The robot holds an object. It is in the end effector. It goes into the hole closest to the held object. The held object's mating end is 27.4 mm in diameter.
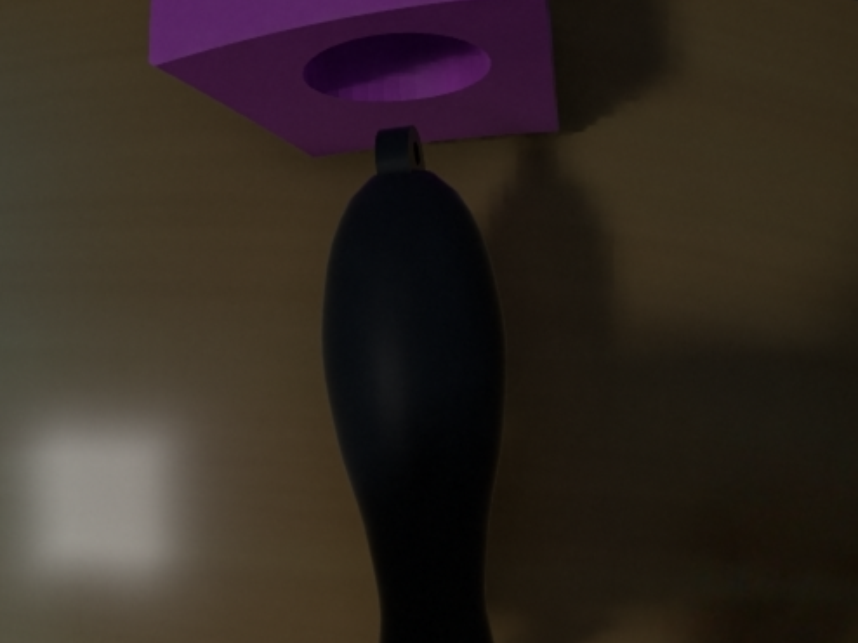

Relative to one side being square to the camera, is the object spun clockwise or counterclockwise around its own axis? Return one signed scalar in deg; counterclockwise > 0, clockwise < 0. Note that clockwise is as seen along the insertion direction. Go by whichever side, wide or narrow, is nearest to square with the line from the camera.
13
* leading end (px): (398, 128)
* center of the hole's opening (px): (396, 70)
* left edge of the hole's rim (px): (303, 79)
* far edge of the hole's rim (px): (398, 100)
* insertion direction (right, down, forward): [-0.06, -0.97, -0.21]
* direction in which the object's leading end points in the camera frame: [-0.07, -0.97, -0.23]
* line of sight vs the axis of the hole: 68°
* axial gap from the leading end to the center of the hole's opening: 10.0 mm
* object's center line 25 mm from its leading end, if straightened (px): (408, 284)
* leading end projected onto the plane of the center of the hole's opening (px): (395, 70)
